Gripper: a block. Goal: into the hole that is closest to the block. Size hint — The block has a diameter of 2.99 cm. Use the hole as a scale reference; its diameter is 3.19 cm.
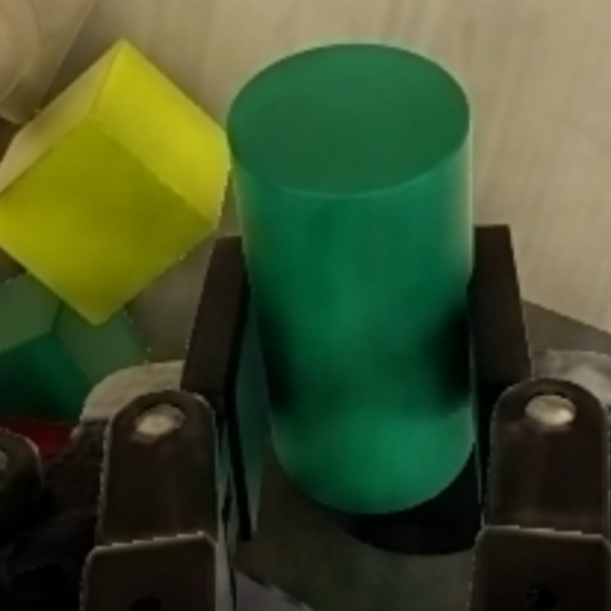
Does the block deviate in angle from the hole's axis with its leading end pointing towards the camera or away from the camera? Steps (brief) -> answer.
If it were straight, the block would be seen about 48° from end-on
It's seen about 38° from end-on
Its back end leans 48 - 38 = 10° towards the camera, so its leading end points away from the camera
=> away

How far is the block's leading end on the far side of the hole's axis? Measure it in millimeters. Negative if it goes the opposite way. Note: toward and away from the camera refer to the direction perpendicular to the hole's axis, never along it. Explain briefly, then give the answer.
Leading end at (373, 425), hole at (418, 469)
Gap along the axis ≈ 4.4 mm
Pushed straight in, it lands at (373, 449)
Its miss has a component of 19.1 px away from the camera
Scale that way ≈ 4.9 px/mm
Offset = 19.1 / 4.9 = 3.9 mm
=> +3.9

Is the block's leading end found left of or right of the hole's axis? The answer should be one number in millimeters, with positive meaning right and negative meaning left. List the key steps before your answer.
Leading end at (373, 425), hole at (418, 469)
Gap along the axis ≈ 4.4 mm
Pushed straight in, it lands at (373, 449)
Its miss has a component of 45.1 px left
Scale that way ≈ 6.79 px/mm
Offset = 45.1 / 6.79 = 6.6 mm
=> -6.6
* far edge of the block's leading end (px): (374, 346)
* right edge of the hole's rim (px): (528, 472)
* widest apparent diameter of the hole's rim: 220 px
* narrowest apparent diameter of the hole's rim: 160 px
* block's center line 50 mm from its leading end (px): (351, 170)
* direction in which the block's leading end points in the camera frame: [0.09, 0.83, 0.56]
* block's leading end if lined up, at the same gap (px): (418, 446)
